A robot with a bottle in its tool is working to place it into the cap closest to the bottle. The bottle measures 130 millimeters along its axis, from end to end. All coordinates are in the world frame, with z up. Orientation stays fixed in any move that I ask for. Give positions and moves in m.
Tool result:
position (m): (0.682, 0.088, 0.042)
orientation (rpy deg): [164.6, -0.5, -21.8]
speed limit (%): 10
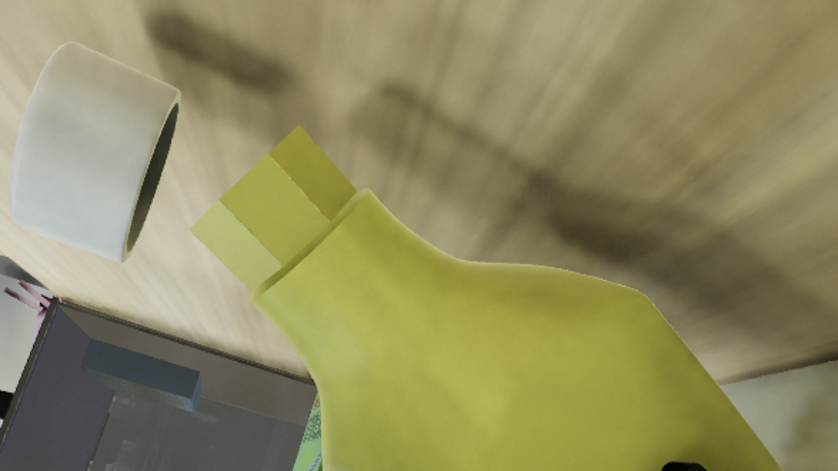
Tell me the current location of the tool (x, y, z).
(0.682, 0.088, 0.042)
